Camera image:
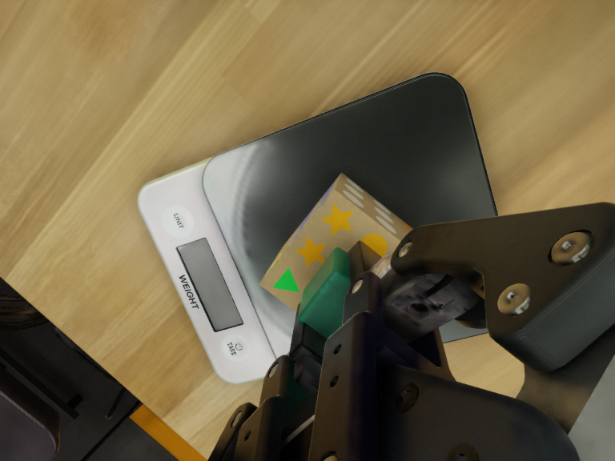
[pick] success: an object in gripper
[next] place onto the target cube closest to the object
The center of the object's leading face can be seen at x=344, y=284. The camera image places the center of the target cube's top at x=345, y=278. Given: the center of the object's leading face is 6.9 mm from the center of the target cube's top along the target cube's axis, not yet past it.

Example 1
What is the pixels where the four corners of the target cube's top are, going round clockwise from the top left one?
x=334, y=188, x=439, y=271, x=354, y=357, x=258, y=284

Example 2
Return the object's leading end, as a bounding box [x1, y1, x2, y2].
[302, 244, 388, 322]

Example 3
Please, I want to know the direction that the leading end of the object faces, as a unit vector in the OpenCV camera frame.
[0.09, -0.31, 0.95]

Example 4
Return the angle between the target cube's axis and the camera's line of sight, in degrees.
22.8 degrees

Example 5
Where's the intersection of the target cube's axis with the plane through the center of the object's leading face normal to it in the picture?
x=344, y=284

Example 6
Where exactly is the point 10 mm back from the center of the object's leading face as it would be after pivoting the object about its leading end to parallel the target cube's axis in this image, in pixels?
x=343, y=294

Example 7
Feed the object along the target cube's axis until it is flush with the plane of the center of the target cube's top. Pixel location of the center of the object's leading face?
x=345, y=278

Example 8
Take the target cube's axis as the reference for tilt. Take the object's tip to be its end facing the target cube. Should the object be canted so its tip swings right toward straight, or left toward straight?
Right

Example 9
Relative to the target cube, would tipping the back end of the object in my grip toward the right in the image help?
No

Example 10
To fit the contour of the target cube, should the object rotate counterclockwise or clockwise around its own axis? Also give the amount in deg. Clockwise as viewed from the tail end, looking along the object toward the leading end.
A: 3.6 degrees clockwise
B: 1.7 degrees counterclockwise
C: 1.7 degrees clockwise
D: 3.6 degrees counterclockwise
A

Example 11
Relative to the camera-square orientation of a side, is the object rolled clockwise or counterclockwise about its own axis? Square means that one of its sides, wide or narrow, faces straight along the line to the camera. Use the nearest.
clockwise

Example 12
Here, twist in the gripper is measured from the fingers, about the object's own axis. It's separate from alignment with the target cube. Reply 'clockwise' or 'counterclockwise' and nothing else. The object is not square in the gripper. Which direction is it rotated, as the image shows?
counterclockwise

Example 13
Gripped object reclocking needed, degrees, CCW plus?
-5.9°

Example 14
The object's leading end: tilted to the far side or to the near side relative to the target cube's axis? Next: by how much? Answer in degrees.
near side, 2.1 degrees

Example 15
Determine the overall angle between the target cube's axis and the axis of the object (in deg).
3.3 degrees
